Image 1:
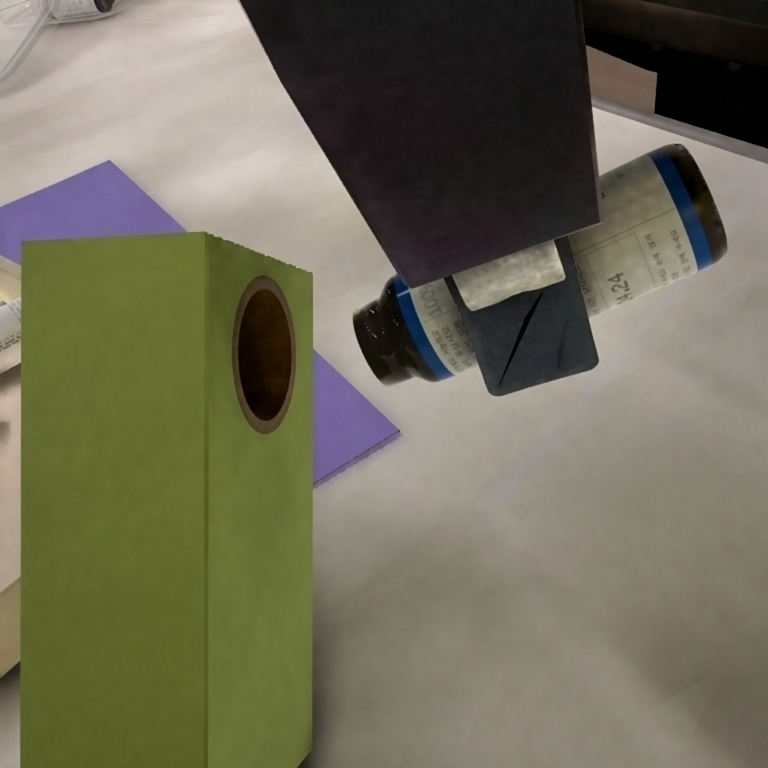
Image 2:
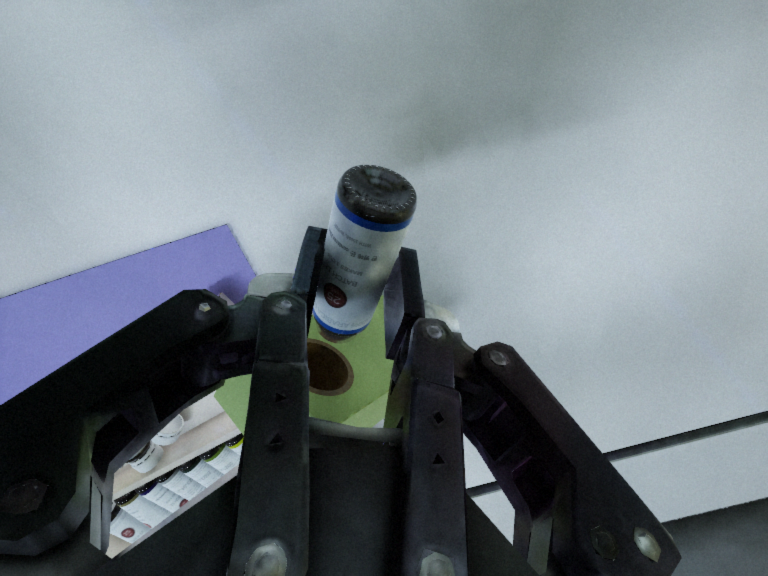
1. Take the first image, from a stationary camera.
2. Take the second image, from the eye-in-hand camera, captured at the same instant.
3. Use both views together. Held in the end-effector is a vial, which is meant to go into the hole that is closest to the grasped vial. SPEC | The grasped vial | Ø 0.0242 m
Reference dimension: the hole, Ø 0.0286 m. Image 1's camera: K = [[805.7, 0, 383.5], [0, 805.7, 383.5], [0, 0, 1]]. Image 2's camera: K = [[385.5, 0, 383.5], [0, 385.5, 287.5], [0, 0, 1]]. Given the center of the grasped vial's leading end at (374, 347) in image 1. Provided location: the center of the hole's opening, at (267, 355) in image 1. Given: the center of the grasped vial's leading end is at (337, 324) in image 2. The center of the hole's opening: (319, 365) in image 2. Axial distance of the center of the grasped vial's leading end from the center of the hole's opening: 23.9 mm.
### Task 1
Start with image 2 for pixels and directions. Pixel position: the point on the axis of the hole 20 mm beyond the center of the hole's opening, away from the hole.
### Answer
(337, 332)
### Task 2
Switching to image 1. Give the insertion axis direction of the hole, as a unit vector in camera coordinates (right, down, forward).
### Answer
[-0.96, 0.00, 0.26]
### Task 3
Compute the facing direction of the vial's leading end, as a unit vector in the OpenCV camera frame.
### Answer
[-0.88, 0.38, 0.29]
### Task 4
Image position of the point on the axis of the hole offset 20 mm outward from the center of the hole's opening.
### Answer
(354, 354)
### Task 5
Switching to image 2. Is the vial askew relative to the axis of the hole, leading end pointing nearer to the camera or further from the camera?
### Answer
Further
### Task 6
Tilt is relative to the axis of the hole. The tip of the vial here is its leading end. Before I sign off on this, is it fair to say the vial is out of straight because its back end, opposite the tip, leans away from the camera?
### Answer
No
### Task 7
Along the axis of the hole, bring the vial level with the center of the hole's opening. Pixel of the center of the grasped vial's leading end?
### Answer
(315, 364)
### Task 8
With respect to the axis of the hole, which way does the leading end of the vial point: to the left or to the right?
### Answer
Right
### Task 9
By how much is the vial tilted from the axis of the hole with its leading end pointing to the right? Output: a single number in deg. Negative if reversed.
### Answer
7.2
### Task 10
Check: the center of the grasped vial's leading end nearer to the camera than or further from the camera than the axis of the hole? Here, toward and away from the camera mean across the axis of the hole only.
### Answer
Nearer
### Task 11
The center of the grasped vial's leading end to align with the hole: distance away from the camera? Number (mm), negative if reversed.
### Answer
0.7
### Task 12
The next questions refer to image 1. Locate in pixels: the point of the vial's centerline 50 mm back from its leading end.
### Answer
(600, 245)
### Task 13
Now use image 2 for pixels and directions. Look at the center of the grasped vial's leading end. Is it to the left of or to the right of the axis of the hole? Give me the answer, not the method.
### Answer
Left
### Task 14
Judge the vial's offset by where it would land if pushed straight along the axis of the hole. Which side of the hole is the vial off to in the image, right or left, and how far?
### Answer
Left, 1.5 mm
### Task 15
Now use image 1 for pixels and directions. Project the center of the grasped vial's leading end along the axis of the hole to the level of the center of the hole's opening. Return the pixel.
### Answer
(268, 349)
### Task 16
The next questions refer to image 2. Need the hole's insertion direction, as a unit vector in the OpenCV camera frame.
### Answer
[-0.47, 0.78, 0.42]
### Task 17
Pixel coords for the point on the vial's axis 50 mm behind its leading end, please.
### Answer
(364, 237)
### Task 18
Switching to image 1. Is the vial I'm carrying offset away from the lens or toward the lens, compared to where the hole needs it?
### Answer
It's offset away from the lens.
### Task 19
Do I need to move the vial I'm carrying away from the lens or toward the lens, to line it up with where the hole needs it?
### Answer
I need to move it toward the lens.
